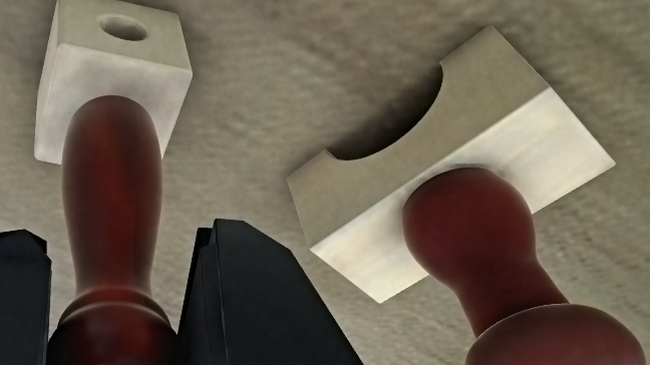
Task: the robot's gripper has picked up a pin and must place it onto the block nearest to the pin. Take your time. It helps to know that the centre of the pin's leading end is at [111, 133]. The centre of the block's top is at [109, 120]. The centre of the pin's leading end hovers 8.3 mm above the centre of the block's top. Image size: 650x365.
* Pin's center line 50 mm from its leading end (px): [113, 298]
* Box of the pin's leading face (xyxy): [67, 93, 155, 170]
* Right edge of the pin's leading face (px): [155, 132]
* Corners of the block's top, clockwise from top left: [58, 45], [194, 74], [154, 185], [32, 161]
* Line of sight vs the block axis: 32.1 degrees
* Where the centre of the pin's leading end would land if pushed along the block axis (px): [110, 111]
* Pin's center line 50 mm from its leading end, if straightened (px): [113, 316]
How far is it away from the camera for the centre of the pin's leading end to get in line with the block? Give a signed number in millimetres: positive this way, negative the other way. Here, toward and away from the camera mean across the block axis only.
2.1
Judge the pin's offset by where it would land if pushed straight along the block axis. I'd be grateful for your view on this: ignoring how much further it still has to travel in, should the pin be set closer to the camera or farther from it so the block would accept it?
farther
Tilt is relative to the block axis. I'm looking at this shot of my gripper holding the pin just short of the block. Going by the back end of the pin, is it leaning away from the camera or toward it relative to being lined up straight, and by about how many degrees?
Toward the camera, 4.3°
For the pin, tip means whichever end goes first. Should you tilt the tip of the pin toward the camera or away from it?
toward
